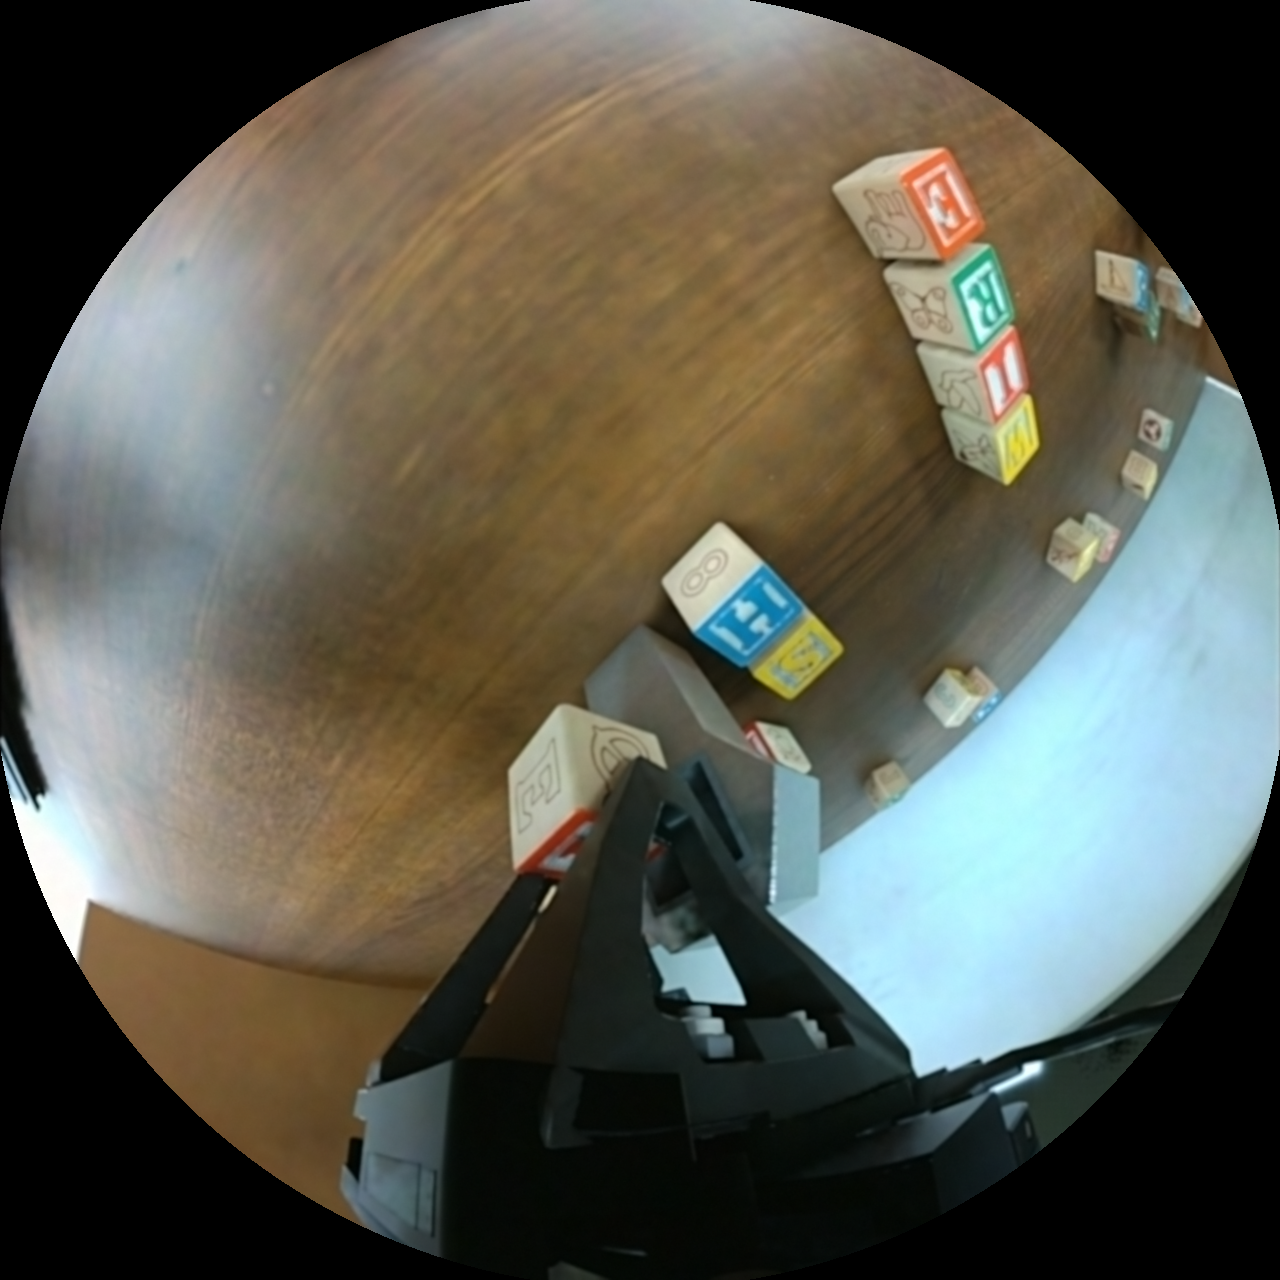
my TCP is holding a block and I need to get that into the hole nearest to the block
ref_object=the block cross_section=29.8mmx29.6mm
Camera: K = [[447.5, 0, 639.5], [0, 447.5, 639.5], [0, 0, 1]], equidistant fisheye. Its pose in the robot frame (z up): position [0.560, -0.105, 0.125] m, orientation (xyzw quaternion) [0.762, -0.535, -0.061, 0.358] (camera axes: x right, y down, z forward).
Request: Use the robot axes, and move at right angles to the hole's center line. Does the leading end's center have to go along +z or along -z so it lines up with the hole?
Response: +z
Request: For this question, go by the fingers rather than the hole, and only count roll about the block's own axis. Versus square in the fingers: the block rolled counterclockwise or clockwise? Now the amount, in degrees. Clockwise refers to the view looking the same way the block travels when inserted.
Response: 1 degree counterclockwise
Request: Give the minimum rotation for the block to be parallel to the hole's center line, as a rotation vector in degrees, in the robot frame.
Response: [5, -2, -6]
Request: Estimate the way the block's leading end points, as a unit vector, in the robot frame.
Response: [-0.21, -0.97, 0.09]
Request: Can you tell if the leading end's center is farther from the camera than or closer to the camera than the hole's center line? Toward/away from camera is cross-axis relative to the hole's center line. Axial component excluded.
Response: farther
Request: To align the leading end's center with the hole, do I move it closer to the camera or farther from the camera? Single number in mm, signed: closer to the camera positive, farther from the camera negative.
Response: 4.8
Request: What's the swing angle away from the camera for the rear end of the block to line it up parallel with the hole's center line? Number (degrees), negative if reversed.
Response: -8
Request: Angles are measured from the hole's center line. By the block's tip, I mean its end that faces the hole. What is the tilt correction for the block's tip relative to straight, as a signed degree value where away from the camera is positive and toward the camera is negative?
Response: +8°
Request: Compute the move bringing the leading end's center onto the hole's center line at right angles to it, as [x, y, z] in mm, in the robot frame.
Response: [1.0, -0.3, 6.5]
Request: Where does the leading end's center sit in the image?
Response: [638, 811]
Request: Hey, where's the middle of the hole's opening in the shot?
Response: [679, 835]
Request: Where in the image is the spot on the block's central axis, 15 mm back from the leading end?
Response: [589, 801]
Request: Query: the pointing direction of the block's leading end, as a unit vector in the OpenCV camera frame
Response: [0.78, 0.38, 0.50]
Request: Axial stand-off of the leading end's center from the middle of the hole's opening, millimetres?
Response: 12.3 mm
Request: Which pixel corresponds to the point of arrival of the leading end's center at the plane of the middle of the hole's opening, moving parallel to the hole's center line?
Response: [668, 817]
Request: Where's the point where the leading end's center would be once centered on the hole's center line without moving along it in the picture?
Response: [648, 830]
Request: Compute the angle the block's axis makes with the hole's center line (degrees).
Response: 8
